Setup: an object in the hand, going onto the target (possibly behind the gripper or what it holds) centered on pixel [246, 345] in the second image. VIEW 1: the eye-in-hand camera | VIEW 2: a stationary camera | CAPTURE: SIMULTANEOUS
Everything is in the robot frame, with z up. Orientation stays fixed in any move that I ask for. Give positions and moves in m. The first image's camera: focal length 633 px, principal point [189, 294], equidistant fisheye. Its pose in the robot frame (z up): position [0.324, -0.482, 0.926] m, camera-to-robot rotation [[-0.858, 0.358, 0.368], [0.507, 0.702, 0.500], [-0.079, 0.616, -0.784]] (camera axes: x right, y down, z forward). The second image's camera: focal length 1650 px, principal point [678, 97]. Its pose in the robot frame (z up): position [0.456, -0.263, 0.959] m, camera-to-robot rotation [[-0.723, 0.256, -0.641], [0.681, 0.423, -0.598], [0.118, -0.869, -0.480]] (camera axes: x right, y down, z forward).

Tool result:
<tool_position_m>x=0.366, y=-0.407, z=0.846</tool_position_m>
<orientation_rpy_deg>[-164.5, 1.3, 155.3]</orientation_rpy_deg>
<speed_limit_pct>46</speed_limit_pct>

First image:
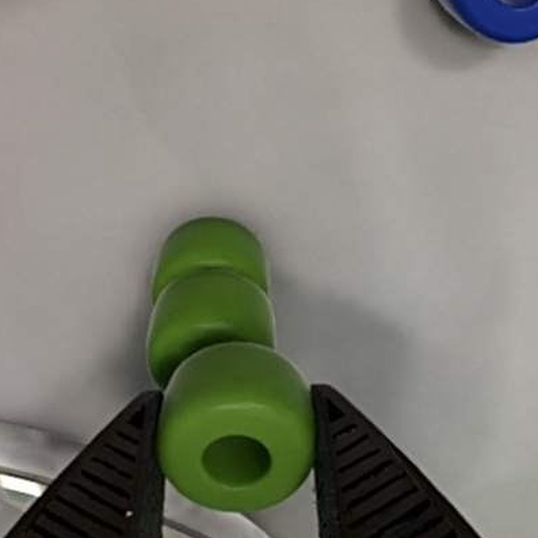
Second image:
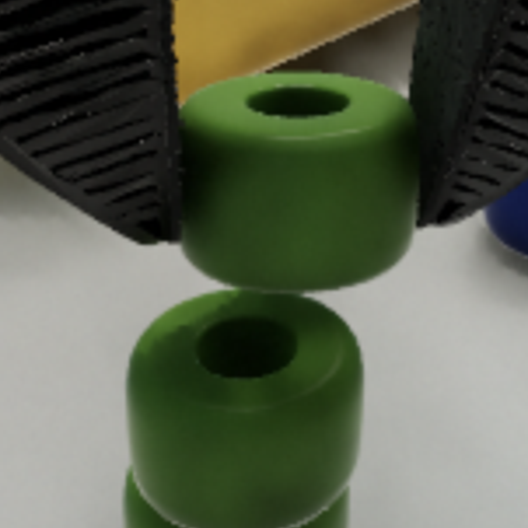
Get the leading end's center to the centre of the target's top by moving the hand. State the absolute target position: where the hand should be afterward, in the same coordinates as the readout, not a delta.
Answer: x=0.373, y=-0.407, z=0.835
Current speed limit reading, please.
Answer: 46%
